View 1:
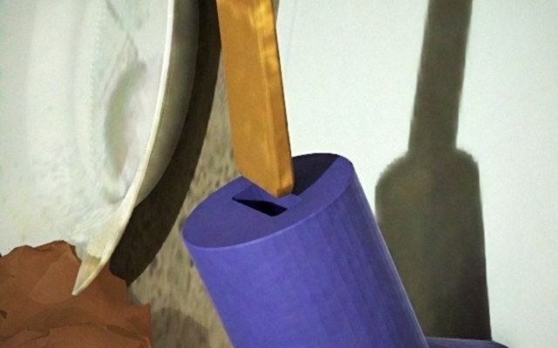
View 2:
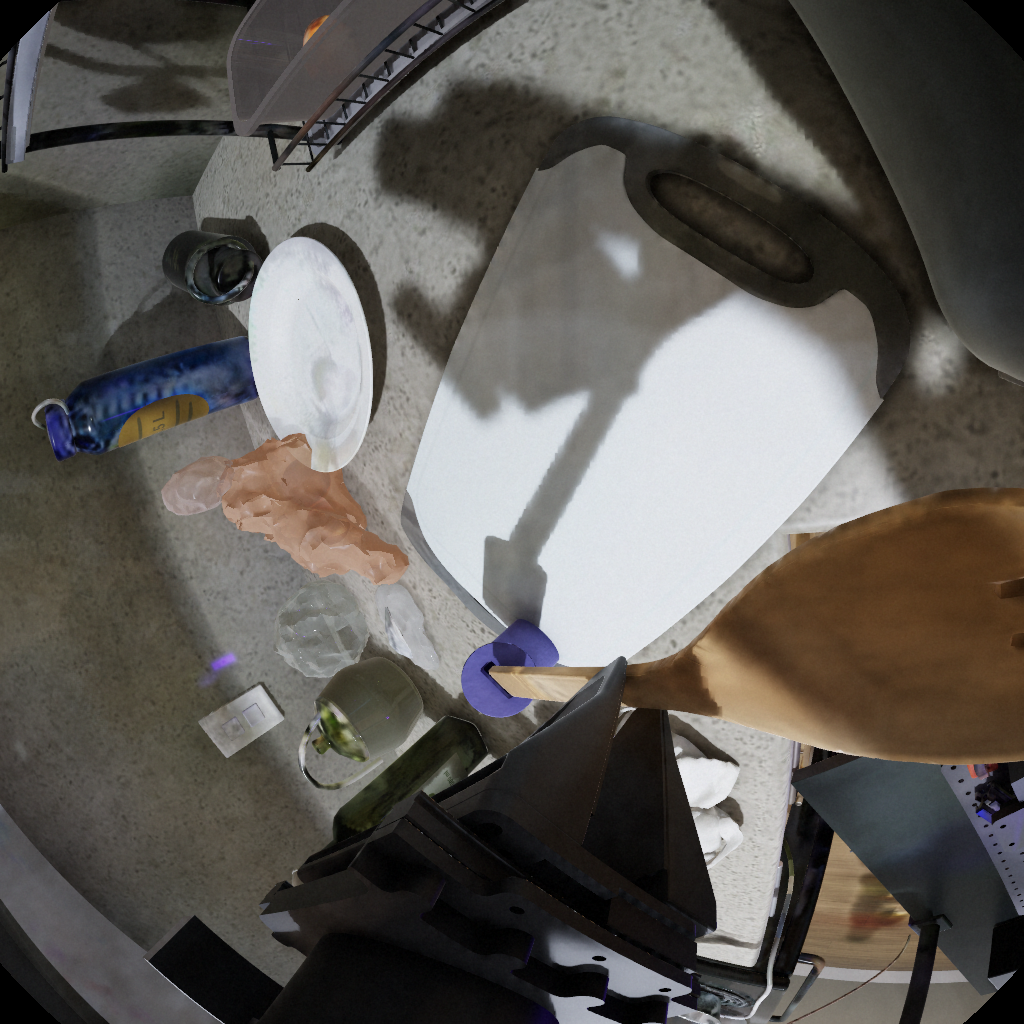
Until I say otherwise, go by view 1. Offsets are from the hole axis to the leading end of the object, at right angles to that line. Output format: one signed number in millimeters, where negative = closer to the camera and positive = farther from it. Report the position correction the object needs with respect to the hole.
1.4
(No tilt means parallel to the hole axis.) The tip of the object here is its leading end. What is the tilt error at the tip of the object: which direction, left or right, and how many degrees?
Left, 15°
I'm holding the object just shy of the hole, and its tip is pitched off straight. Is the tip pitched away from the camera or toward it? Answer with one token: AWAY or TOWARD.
AWAY
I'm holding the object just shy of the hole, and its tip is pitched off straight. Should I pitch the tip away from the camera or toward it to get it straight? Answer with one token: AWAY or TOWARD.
TOWARD
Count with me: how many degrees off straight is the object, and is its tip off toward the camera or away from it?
6 degrees, away from the camera.
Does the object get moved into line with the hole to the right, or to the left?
left
